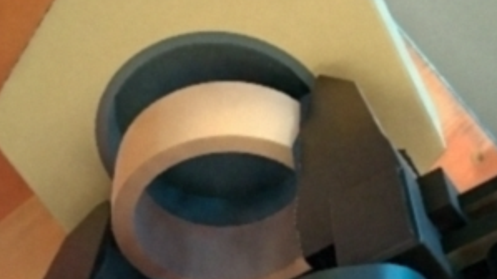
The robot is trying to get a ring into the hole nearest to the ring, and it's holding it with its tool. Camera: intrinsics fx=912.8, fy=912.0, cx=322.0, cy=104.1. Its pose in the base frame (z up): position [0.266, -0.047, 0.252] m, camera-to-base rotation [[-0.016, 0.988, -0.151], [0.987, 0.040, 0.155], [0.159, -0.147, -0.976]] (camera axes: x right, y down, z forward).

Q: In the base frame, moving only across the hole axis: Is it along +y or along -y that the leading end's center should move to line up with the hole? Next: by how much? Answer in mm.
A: -y, 2.1 mm
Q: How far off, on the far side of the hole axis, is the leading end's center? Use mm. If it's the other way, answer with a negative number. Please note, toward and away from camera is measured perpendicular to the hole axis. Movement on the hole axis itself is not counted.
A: 2.2
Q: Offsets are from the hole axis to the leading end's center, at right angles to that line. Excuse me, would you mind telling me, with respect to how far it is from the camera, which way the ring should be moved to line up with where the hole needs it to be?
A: Nearer the camera
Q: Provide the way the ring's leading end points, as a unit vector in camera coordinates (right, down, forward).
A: [-0.11, -0.61, 0.78]
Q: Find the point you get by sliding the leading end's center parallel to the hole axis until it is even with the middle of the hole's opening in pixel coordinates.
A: (227, 150)
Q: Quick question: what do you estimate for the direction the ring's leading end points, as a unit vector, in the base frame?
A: [-0.72, -0.01, -0.69]
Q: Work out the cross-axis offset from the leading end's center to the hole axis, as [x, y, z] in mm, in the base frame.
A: [-1.9, -2.1, 1.3]
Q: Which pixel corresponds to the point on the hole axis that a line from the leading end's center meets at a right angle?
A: (215, 154)
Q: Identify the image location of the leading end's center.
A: (225, 165)
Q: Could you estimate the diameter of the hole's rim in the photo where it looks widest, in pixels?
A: 219 px
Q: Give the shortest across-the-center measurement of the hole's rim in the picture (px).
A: 182 px
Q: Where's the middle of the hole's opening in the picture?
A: (217, 139)
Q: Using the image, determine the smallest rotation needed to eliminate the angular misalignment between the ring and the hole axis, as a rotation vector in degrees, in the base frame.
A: [4, -6, -4]
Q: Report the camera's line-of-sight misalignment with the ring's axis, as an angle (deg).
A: 42°
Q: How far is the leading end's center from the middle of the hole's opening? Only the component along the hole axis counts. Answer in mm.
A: 5.2 mm
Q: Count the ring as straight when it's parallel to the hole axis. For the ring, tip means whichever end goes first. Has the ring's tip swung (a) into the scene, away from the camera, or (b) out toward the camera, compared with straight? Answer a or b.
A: b
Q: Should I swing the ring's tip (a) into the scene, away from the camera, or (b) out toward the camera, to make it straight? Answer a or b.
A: a
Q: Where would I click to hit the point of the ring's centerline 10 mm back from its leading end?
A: (227, 202)
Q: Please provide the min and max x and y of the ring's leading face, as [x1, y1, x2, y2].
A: [117, 80, 331, 239]
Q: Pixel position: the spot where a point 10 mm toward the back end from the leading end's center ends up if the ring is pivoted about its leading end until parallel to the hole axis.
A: (222, 197)
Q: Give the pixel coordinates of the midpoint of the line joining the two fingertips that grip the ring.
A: (233, 176)
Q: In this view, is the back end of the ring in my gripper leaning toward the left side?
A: No
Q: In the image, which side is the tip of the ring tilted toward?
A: Left
